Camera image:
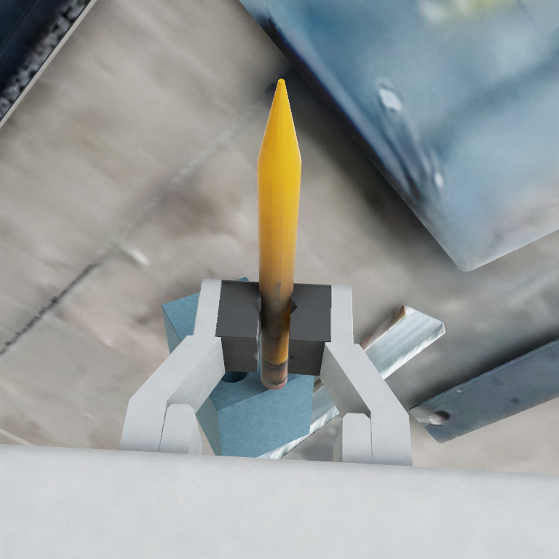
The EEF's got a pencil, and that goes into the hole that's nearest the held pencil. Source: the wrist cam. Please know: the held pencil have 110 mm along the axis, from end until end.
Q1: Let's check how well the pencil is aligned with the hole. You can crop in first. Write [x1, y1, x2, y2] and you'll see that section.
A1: [160, 250, 380, 470]
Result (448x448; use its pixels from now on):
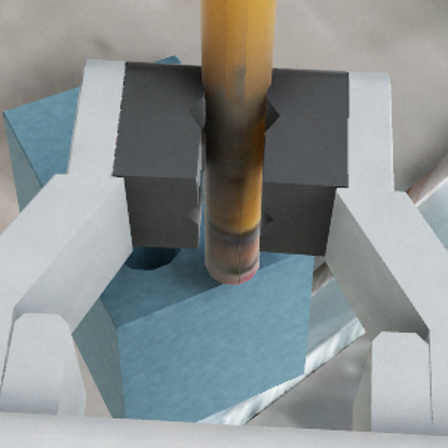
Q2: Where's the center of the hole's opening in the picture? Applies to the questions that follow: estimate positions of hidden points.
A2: (146,242)
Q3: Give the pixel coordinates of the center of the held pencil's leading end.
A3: (232,265)
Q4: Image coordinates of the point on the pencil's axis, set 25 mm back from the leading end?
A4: (234,185)
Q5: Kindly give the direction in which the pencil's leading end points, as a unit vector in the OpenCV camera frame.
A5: [-0.02, 0.57, 0.82]
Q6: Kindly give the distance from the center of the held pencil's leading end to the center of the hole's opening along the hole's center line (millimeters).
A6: 3
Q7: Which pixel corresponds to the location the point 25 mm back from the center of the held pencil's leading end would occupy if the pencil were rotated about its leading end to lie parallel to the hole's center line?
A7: (233,153)
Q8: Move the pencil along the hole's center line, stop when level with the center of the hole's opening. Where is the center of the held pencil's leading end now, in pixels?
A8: (232,278)
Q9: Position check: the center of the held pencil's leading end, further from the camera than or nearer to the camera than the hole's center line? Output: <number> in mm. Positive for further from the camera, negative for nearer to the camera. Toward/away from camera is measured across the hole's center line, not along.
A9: -8
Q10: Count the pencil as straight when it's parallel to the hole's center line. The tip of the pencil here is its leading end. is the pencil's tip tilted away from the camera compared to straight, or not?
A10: yes
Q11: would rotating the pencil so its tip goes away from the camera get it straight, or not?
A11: no
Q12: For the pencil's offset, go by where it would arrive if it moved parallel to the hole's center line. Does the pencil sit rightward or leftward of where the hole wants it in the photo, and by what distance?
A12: Rightward, 13 mm
